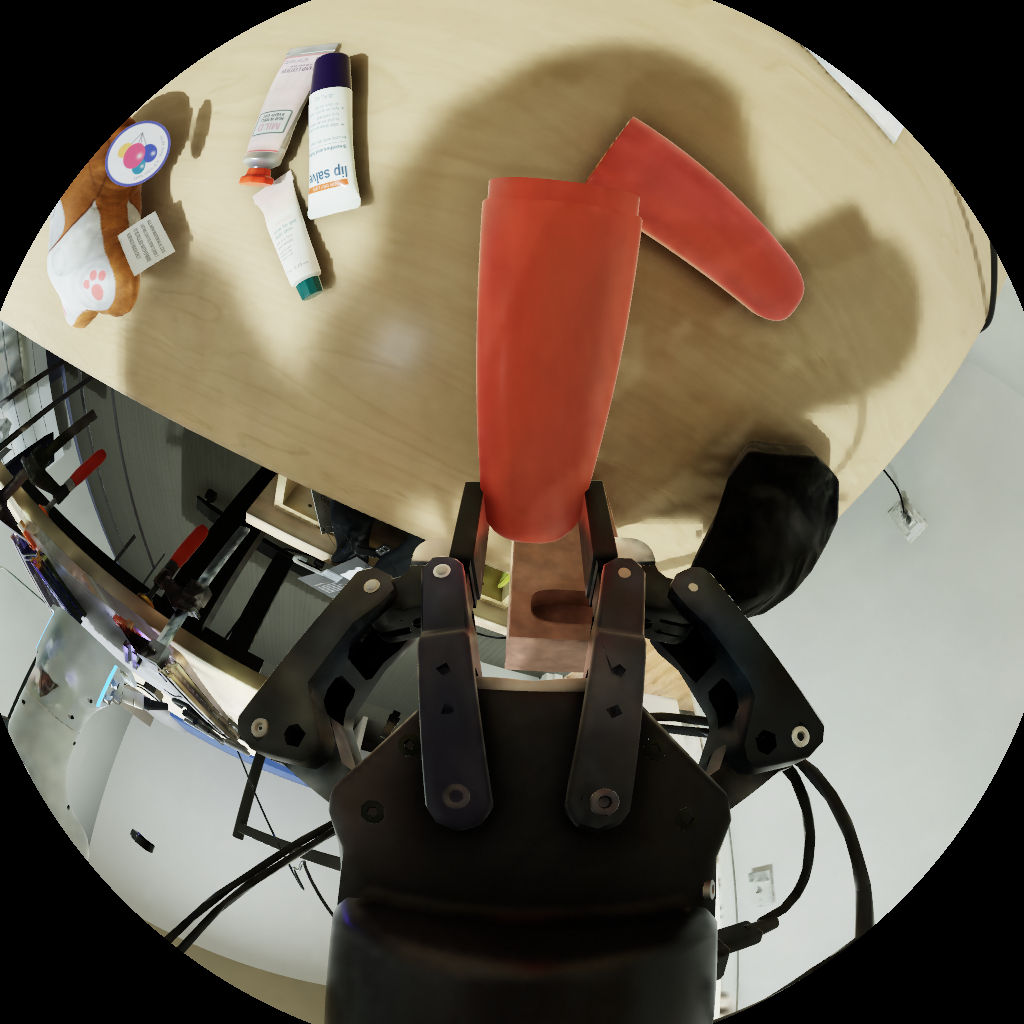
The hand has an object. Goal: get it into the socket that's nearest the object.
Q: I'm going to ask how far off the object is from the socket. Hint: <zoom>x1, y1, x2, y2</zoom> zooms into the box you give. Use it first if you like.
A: <zoom>230, 150, 740, 660</zoom>
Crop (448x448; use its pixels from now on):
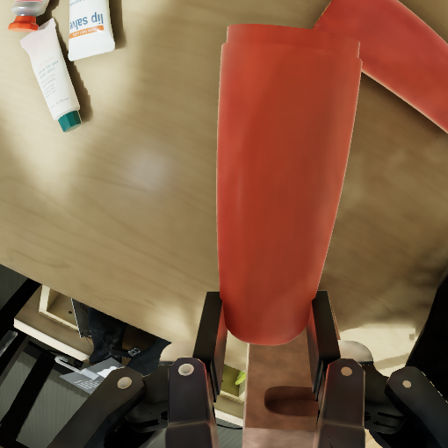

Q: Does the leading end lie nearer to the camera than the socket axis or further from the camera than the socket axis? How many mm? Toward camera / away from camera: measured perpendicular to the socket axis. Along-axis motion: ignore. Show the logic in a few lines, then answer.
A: Leading end at (262, 339), socket at (300, 400)
Gap along the axis ≈ 27.9 mm
Pushed straight in, it lands at (256, 380)
Its miss has a component of 10.8 px further from the camera
Scale that way ≈ 1.59 px/mm
Offset = 10.8 / 1.59 = 6.8 mm
So: 6.8 mm further

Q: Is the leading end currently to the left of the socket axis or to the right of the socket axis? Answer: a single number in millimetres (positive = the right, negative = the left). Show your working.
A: Leading end at (262, 339), socket at (300, 400)
Gap along the axis ≈ 27.9 mm
Pushed straight in, it lands at (256, 380)
Its miss has a component of 47.5 px to the left
Scale that way ≈ 2.06 px/mm
Offset = 47.5 / 2.06 = 23.1 mm
So: -23.1

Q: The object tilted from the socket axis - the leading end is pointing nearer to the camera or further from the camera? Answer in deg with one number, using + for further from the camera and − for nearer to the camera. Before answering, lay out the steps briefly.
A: If it were straight, the object would be seen about 47° from end-on
It's seen about 50° from end-on
Its back end leans 50 - 47 = 3° further from the camera, so its leading end points nearer to the camera
So: -3

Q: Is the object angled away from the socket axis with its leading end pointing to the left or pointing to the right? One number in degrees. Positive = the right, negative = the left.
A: 1

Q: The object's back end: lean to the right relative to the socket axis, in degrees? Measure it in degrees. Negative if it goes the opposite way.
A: -1
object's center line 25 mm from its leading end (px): (268, 290)
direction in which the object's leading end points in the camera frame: [-0.06, 0.80, 0.60]
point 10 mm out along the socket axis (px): (304, 388)
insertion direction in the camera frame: [-0.07, 0.77, 0.64]
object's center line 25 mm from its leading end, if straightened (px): (268, 292)
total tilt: 3°
